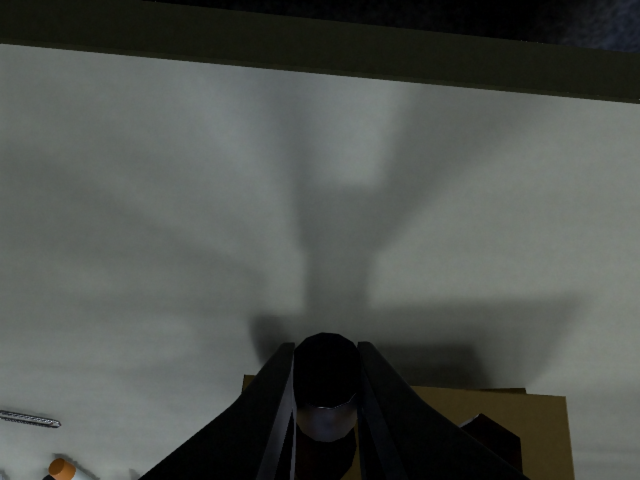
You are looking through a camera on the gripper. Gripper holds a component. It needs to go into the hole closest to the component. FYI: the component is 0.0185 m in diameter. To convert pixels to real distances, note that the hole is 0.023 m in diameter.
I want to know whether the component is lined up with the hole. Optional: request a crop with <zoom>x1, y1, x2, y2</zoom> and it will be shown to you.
<zoom>200, 220, 460, 480</zoom>
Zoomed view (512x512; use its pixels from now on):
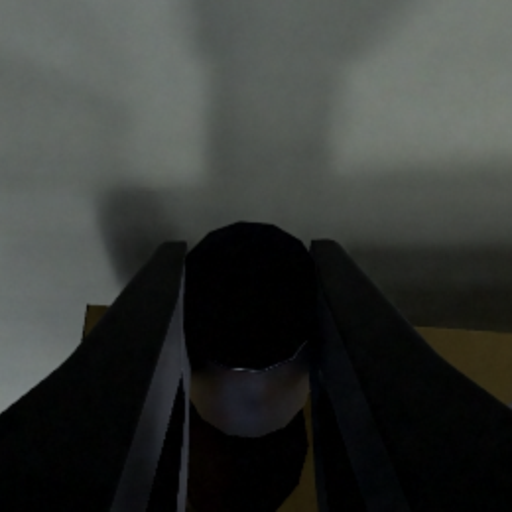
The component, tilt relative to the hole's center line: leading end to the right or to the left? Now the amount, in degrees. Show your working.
Leading end at [248, 369]
30 mm back along its center line: [249, 322]
If it were straight, that would be at [219, 331]
The difference has a component of 29.1 px to the right
At about 8.58 px/mm, that's 29.1 / 8.58 = 3.4 mm
Its rear end leans asin(3.4 / 30) = 7° that way, so its leading end points to the left
=> Left, 7°
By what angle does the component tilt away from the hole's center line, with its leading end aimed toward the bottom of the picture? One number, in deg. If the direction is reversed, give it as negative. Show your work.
Leading end at [248, 369]
30 mm back along its center line: [249, 322]
If it were straight, that would be at [219, 331]
The difference has a component of 9.1 px toward the top of the picture
At about 8.84 px/mm, that's 9.1 / 8.84 = 1.0 mm
Its rear end leans asin(1.0 / 30) = 2° that way, so its leading end points toward the bottom of the picture
=> +2
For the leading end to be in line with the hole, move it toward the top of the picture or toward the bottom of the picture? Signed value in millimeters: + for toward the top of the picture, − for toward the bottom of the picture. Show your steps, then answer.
Leading end at [248, 369], hole at [226, 439]
Gap along the axis ≈ 2.4 mm
Pushed straight in, it lands at [249, 371]
Its miss has a component of 67.1 px toward the top of the picture
Scale that way ≈ 7.43 px/mm
Offset = 67.1 / 7.43 = 9.0 mm
=> -9.0
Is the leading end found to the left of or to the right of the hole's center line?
Right
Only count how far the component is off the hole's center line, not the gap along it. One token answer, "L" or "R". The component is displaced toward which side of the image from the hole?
R
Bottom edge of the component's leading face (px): [248, 439]
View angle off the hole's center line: 9°
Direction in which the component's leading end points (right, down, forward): [0.01, 0.47, 0.88]
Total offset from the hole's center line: 9.6 mm
